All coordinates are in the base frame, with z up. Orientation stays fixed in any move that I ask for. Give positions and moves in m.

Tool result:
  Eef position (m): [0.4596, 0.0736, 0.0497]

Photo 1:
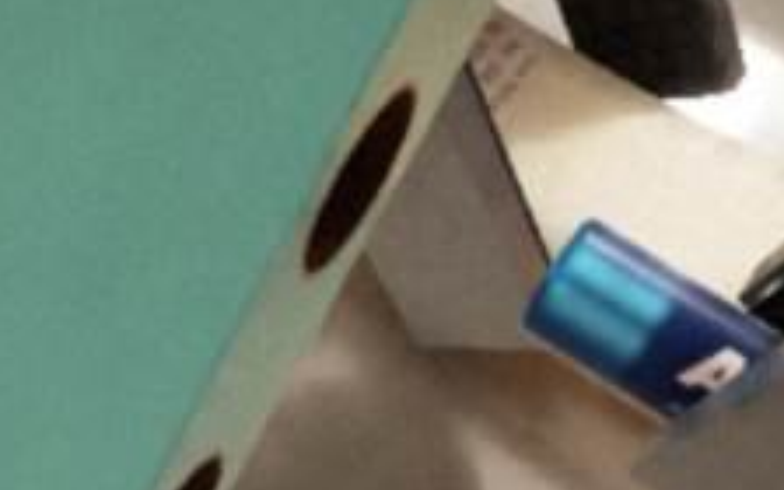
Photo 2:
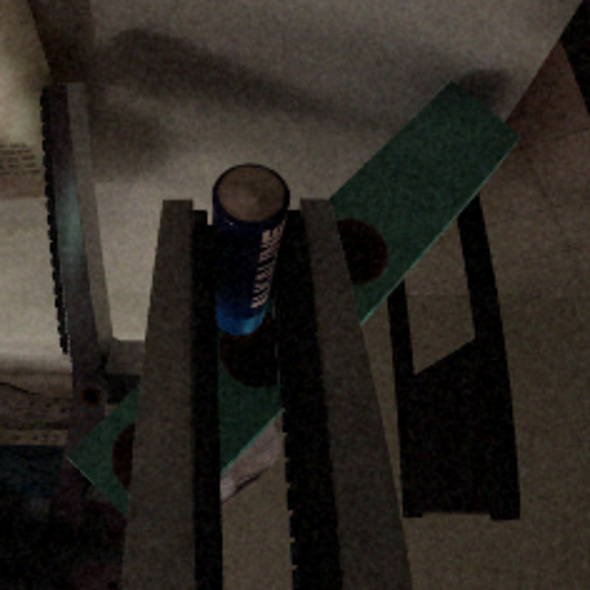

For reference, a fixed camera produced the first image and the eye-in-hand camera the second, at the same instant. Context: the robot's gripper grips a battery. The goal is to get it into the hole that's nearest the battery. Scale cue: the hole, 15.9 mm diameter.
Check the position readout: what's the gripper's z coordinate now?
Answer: 0.0497 m
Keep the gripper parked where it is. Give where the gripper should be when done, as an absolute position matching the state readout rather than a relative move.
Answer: [0.4596, 0.0736, 0.0497]
